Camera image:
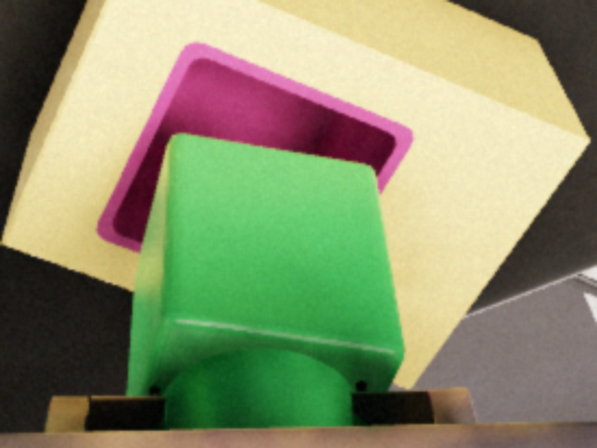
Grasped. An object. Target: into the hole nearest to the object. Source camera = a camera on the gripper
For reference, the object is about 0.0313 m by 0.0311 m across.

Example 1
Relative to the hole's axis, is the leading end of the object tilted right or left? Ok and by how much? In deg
0°

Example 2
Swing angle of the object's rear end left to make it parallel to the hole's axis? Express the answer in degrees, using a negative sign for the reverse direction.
0

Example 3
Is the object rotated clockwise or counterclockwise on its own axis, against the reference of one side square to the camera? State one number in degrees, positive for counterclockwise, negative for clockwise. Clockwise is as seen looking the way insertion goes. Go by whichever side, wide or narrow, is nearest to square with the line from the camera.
-15

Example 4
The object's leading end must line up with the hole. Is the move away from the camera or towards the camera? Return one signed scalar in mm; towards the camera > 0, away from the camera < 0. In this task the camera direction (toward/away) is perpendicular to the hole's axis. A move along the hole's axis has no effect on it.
2.9

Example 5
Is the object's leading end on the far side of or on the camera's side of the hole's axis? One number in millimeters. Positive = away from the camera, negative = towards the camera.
2.9

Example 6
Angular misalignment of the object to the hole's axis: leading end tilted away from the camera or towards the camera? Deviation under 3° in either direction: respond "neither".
towards

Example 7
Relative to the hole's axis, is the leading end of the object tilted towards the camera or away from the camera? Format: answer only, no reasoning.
towards

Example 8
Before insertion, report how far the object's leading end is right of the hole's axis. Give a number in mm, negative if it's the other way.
-0.3

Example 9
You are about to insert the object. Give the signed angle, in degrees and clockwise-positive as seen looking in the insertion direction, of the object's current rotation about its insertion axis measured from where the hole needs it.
-12°

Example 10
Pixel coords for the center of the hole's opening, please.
x=250, y=185

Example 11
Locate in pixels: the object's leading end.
x=250, y=221

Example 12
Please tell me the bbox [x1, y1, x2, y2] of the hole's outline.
[107, 53, 402, 301]

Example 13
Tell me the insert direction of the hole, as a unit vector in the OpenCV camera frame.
[0.01, -0.53, 0.85]

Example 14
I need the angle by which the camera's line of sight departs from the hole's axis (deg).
33°

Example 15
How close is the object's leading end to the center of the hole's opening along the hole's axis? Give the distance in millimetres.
5.8 mm

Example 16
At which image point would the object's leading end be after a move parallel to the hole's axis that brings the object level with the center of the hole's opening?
x=249, y=200

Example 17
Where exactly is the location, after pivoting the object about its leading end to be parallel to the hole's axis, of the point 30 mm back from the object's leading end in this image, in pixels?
x=255, y=352
